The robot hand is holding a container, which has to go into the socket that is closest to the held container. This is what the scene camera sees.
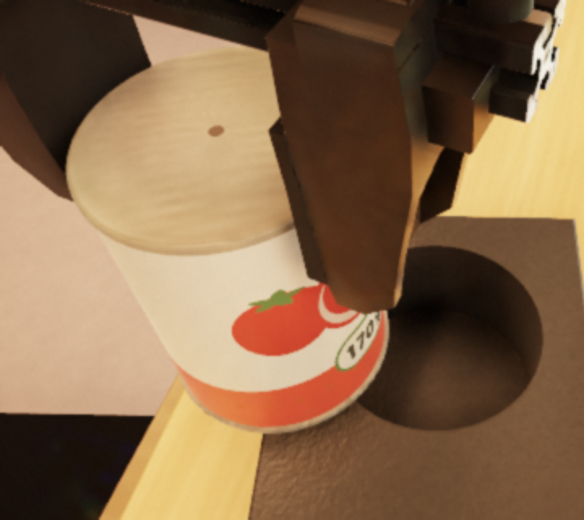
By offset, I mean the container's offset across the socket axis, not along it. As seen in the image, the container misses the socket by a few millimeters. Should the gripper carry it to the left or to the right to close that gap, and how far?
To the right, 33 mm
